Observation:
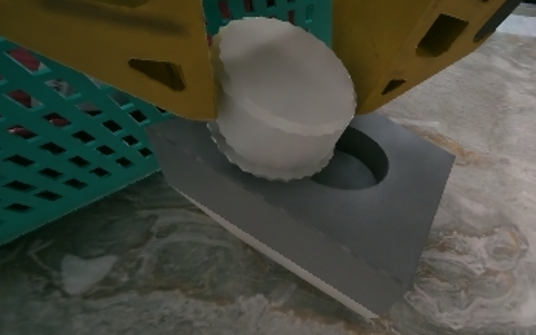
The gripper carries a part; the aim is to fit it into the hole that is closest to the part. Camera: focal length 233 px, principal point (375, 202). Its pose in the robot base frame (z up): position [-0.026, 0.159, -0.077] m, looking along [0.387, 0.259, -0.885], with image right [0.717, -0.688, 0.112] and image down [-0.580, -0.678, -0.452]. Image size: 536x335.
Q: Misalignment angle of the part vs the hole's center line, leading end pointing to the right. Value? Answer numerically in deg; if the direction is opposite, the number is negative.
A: -11
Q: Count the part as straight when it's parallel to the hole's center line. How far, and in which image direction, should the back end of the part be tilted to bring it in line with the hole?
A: 11° to the left
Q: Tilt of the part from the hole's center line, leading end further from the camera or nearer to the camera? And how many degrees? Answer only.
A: Further, 20 degrees
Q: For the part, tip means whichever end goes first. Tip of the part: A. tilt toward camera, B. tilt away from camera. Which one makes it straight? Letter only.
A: A
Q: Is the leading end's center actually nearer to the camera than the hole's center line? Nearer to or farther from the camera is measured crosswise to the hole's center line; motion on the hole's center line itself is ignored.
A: Yes
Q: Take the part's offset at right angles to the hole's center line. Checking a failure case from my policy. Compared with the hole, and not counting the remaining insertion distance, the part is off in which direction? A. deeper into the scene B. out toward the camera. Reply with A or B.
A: B
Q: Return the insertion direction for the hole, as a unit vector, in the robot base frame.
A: [-0.34, -0.04, -0.94]
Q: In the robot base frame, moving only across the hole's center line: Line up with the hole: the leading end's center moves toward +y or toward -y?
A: -y
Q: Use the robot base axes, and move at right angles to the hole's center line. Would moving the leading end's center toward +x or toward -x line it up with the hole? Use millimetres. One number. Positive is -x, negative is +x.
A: -15.9
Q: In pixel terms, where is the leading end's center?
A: (278, 128)
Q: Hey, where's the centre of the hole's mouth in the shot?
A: (338, 150)
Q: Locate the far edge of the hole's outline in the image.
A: (339, 122)
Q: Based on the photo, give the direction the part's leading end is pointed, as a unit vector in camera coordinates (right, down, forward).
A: [-0.50, 0.33, 0.80]
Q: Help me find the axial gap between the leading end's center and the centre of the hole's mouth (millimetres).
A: 6.5 mm
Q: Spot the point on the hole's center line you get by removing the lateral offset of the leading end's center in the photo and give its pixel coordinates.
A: (342, 134)
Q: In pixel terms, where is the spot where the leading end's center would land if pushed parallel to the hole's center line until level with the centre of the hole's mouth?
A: (277, 147)
